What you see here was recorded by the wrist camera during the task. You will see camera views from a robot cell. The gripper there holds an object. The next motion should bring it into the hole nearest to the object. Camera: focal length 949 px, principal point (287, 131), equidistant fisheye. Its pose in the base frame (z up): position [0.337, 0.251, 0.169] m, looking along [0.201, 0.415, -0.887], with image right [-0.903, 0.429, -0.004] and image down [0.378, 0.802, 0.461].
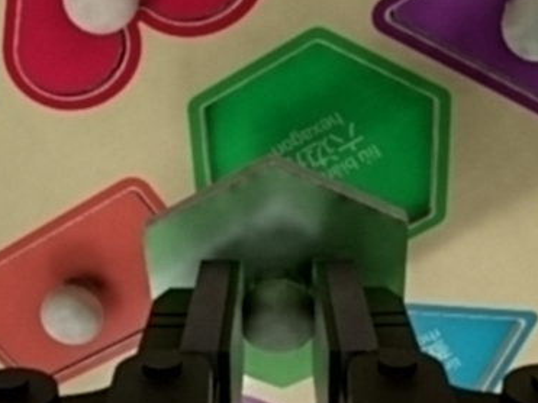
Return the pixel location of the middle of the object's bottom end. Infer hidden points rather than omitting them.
(277, 275)
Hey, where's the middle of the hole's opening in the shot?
(321, 162)
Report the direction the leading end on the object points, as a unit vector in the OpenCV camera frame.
[-0.02, -0.51, 0.86]
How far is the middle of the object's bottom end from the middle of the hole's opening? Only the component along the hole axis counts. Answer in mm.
29.1 mm
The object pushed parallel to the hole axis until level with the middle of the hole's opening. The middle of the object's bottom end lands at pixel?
(279, 189)
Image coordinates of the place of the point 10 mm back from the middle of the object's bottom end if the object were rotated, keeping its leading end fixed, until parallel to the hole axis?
(276, 311)
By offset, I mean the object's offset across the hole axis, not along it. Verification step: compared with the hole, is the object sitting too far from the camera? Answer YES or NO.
YES
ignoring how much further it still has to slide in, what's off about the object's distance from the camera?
it's too far
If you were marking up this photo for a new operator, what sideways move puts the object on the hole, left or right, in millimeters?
Right, 8.4 mm
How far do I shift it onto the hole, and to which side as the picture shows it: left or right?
8.4 mm to the right
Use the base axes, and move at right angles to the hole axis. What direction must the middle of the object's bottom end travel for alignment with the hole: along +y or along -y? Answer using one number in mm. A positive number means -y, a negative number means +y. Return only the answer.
1.9
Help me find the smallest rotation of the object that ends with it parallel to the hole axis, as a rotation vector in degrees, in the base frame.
[3, 0, 0]
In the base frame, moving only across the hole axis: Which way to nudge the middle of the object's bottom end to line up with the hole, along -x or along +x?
-x
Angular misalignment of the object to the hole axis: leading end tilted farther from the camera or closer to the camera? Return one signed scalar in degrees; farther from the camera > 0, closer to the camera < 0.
-3.3
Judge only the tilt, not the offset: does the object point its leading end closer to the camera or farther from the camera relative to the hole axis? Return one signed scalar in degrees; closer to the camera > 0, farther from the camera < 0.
3.3
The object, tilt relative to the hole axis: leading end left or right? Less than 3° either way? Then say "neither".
neither
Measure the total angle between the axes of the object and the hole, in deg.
3.5
